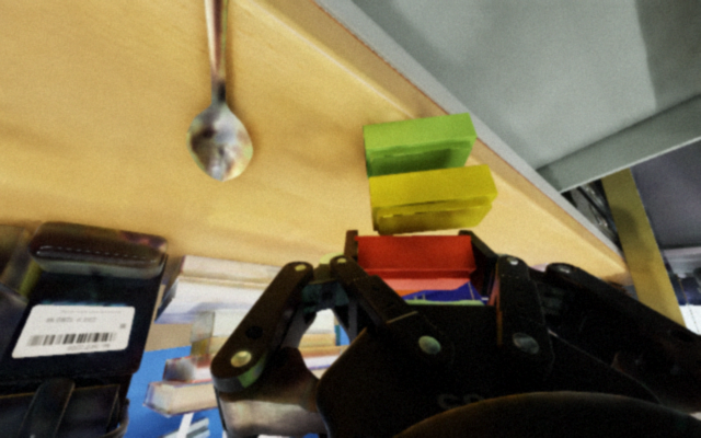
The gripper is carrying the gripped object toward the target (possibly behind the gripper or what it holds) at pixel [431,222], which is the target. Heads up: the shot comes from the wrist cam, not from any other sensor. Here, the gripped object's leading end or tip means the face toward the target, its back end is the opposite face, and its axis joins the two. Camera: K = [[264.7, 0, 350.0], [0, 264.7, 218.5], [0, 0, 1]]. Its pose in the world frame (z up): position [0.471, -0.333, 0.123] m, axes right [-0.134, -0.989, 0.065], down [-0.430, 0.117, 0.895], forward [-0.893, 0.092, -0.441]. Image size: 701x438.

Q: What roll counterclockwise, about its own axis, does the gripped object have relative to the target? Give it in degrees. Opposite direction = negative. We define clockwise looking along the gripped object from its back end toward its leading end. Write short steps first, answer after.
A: Across its leading end, its midline runs from (354, 245) to (460, 245)
Matched to the target, that would run from (354, 247) to (461, 243)
So it's rolled about 5° clockwise
So: -5
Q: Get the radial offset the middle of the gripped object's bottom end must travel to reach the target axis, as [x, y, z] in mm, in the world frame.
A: [17.0, -13.1, 0.0]
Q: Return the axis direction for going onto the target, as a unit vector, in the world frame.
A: [0.00, 0.00, -1.00]
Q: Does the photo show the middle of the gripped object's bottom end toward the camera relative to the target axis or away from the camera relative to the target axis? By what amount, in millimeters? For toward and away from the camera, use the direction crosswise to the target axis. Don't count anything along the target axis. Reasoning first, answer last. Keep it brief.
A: Leading end at (407, 245), target at (431, 222)
Gap along the axis ≈ 5.9 mm
Pushed straight on, it lands at (405, 236)
Its miss has a component of 9.5 px away from the camera
Scale that way ≈ 0.65 px/mm
Offset = 9.5 / 0.65 = 14.6 mm
So: Away, 14.6 mm
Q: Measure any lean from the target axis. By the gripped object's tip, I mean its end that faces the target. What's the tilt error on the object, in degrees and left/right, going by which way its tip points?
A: 3° right
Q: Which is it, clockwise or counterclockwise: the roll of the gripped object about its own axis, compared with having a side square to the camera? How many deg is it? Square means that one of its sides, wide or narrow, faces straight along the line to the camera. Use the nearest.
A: Clockwise, 12°
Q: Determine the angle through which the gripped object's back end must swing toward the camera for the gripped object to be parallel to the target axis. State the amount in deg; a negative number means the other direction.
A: -1
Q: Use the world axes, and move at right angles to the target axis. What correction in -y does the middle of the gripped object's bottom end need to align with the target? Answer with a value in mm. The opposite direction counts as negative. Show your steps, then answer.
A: Move right ≈ 15.6 mm, along [0.16, -0.99, 0.00]
Move away from the camera ≈ -14.7 mm, along [-0.99, -0.16, 0.00]
y: 15.6 × -0.99 + -14.7 × -0.16 = -13.1 mm
So: 13.1
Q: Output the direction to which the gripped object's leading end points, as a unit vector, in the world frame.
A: [-0.01, -0.06, -1.00]
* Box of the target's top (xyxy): [377, 205, 495, 236]
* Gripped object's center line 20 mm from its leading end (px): (410, 278)
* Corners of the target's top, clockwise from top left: (377, 217), (495, 205), (477, 227), (377, 236)
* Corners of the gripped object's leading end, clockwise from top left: (354, 235), (470, 234), (451, 253), (354, 254)
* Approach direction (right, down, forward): [-0.06, -0.90, 0.44]
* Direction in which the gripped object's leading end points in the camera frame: [0.00, -0.89, 0.45]
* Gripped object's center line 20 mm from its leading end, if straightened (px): (412, 278)
